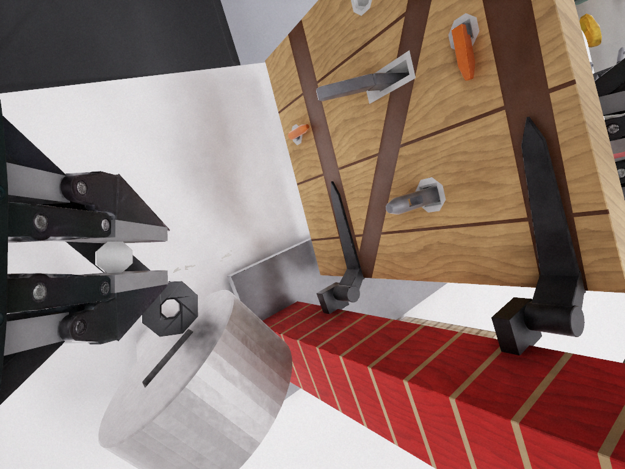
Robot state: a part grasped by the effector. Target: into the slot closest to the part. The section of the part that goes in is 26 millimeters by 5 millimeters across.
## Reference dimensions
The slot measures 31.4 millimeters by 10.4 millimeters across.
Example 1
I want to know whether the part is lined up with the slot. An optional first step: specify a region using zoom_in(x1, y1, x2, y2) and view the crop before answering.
zoom_in(30, 200, 250, 420)
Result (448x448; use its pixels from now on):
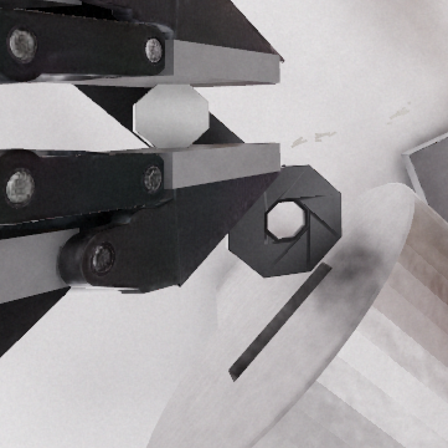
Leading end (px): x=324, y=252
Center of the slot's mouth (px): x=281, y=318
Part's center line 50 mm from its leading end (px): x=162, y=114
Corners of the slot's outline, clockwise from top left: x=322, y=261, x=332, y=267, x=234, y=382, x=227, y=370
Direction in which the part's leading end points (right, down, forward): [0.62, 0.71, 0.33]
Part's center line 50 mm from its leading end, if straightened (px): x=161, y=116
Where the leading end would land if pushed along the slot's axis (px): x=330, y=257
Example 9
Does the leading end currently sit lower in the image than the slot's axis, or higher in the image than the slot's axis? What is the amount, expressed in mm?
Higher, 17 mm
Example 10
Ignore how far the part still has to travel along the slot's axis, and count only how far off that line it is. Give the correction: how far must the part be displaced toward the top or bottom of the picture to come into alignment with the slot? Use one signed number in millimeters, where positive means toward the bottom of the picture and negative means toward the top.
+17 mm
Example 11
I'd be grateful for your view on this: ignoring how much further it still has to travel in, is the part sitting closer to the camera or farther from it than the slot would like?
farther
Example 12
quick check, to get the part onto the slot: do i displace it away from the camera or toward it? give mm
toward the camera, 2 mm
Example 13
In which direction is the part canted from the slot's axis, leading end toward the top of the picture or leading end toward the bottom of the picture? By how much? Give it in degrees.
0 degrees
